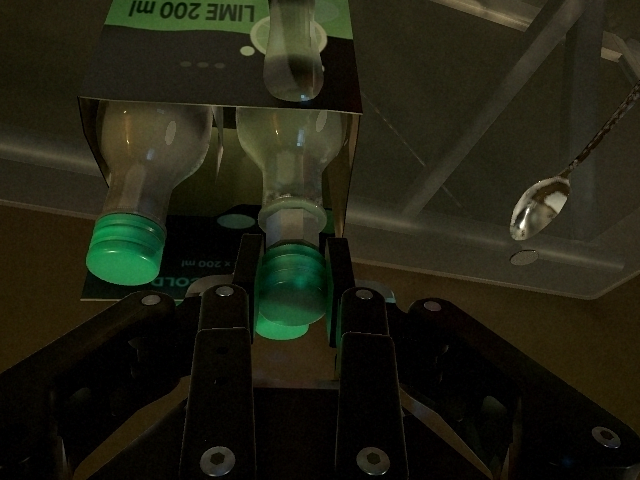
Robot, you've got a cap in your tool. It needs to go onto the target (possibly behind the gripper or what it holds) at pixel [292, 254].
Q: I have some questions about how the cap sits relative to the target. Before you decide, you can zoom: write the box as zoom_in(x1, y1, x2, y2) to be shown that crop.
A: zoom_in(240, 200, 360, 320)
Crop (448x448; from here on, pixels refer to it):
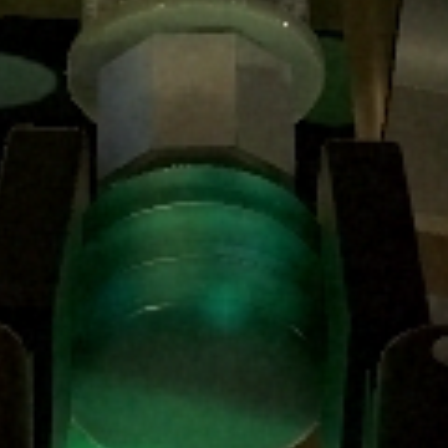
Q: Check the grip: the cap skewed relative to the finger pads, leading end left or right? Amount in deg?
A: 1° left
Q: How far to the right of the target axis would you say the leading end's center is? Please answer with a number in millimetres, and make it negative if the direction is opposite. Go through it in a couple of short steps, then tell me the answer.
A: Leading end at (197, 260), target at (197, 202)
Gap along the axis ≈ 5.4 mm
Pushed straight on, it lands at (197, 212)
Its miss has a component of 0.3 px right
Scale that way ≈ 10.3 px/mm
Offset = 0.3 / 10.3 = 0.0 mm
Answer: 0.0
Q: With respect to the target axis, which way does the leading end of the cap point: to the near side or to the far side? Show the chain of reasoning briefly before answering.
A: Leading end at (197, 260)
10 mm back along its center line: (197, 338)
If it were straight, that would be at (197, 353)
The difference has a component of 12.2 px to the near side
At about 5.07 px/mm, that's 12.2 / 5.07 = 2.4 mm
Its rear end leans asin(2.4 / 10) = 14° that way, so its leading end points to the far side
Answer: Far side
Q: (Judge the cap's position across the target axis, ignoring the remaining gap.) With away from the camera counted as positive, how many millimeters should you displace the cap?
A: -1.9 mm
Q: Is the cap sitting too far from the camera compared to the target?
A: Yes
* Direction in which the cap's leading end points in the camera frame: [-0.04, -0.67, 0.74]
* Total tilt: 14°
